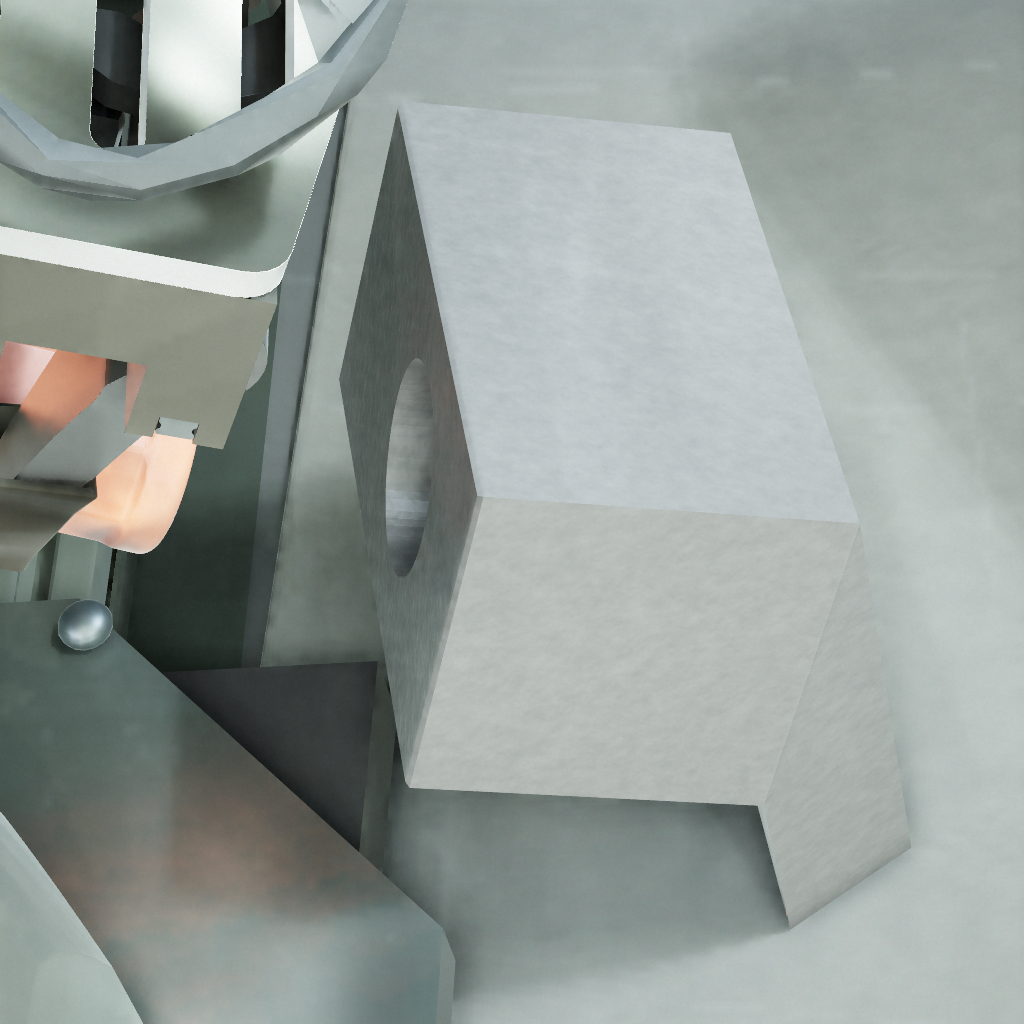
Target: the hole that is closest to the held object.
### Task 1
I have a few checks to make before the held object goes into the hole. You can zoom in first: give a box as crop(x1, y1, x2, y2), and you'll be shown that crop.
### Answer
crop(90, 240, 580, 730)
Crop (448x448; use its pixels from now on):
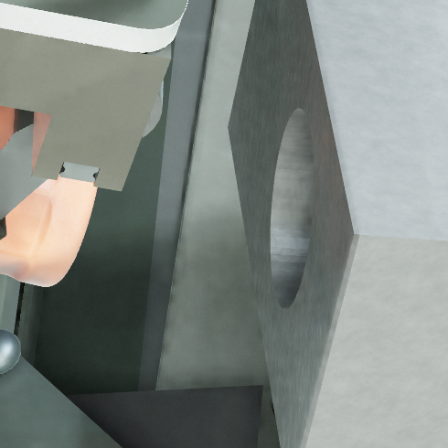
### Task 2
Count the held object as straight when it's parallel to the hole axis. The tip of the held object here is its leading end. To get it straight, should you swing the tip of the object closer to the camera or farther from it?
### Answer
closer
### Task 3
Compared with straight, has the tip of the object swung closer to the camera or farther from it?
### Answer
farther
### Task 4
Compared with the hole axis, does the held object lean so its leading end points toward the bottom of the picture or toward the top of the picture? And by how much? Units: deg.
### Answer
9° down
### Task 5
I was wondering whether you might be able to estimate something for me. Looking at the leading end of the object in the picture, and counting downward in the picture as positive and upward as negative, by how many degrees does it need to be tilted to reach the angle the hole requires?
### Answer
-9°
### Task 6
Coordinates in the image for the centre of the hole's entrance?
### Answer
[291, 208]
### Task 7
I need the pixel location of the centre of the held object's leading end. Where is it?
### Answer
[76, 192]
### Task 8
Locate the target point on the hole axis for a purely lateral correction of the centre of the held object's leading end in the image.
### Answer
[76, 193]
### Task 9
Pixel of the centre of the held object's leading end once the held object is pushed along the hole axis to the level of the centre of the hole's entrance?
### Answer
[291, 208]
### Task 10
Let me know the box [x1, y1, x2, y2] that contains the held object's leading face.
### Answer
[46, 96, 107, 288]
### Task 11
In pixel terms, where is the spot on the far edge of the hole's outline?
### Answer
[271, 207]
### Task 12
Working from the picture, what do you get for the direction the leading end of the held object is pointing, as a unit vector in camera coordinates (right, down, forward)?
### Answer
[0.93, 0.21, 0.31]
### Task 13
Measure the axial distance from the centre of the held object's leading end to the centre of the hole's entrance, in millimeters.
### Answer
32.2
